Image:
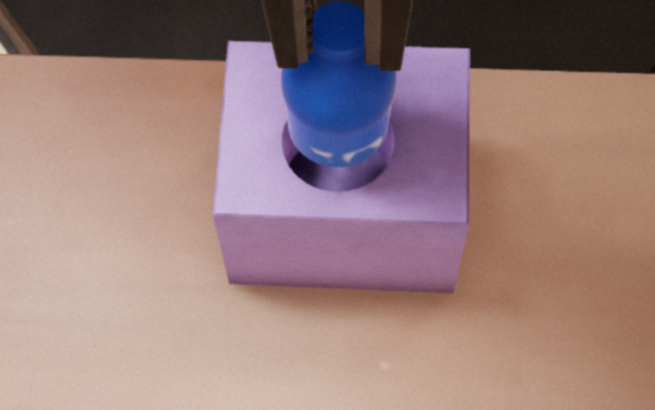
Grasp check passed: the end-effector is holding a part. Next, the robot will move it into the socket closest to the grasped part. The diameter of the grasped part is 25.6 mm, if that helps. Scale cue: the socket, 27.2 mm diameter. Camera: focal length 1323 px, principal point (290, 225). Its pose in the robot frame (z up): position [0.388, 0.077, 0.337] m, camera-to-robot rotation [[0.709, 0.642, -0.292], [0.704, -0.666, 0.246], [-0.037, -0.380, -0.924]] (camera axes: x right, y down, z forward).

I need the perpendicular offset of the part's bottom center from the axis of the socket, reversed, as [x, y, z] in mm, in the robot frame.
[-0.1, 0.0, 0.0]
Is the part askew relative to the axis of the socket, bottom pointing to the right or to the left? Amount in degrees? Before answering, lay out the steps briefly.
Bottom at (338, 124)
30 mm back along its center line: (339, 54)
If it were straight, that would be at (337, 61)
The difference has a component of 1.5 px to the right
At about 4.65 px/mm, that's 1.5 / 4.65 = 0.3 mm
Its top leans asin(0.3 / 30) = 1° that way, so its bottom points to the left
Answer: 1 degree left
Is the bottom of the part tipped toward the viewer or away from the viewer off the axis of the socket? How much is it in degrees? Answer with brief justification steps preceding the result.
Bottom at (338, 124)
30 mm back along its center line: (339, 54)
If it were straight, that would be at (337, 61)
The difference has a component of 7.4 px away from the viewer
At about 4.08 px/mm, that's 7.4 / 4.08 = 1.8 mm
Its top leans asin(1.8 / 30) = 3° that way, so its bottom points toward the viewer
Answer: 3 degrees toward
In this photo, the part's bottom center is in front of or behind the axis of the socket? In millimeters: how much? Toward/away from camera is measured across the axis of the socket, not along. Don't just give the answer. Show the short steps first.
Bottom at (338, 124), socket at (337, 140)
Gap along the axis ≈ 8.4 mm
Pushed straight in, it lands at (338, 140)
Its miss has a component of 0.4 px toward the viewer
Scale that way ≈ 3.73 px/mm
Offset = 0.4 / 3.73 = 0.1 mm
Answer: 0.1 mm in front
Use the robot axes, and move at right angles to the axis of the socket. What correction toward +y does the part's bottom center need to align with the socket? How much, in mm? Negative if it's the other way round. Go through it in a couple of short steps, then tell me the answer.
Move to the right ≈ -0.1 mm, along [0.71, 0.70, 0.00]
Move away from the viewer ≈ 0.1 mm, along [-0.70, 0.71, 0.00]
y: -0.1 × 0.7 + 0.1 × 0.71 = 0.0 mm
Answer: 0.0
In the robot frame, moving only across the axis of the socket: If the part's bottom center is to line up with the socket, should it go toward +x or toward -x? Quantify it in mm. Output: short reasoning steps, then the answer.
Move to the right ≈ -0.1 mm, along [0.71, 0.70, 0.00]
Move away from the viewer ≈ 0.1 mm, along [-0.70, 0.71, 0.00]
x: -0.1 × 0.71 + 0.1 × -0.7 = -0.1 mm
Answer: 0.1 mm -x
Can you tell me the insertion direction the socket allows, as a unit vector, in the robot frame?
[0.00, 0.00, -1.00]
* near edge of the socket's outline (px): (338, 191)
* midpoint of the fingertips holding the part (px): (340, 19)
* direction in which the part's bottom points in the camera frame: [0.03, 0.44, 0.90]
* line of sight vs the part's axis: 30 degrees
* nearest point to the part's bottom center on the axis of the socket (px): (337, 124)
